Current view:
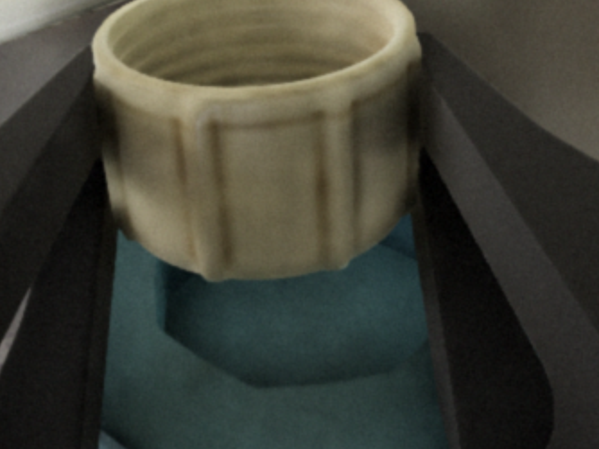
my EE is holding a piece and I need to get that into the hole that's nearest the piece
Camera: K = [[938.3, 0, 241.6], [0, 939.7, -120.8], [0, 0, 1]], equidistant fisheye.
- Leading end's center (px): (265, 202)
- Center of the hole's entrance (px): (305, 270)
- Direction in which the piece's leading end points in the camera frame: [0.07, 0.97, 0.22]
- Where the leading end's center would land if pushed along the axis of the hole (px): (270, 276)
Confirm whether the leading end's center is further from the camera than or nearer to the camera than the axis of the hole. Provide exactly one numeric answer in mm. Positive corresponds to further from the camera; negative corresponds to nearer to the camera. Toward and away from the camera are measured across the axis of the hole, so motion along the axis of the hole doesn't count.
-1
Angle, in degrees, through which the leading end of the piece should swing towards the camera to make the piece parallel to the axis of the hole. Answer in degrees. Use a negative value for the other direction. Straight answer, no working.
-6.9
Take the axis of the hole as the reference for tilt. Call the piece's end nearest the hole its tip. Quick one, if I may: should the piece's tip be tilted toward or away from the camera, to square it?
Away
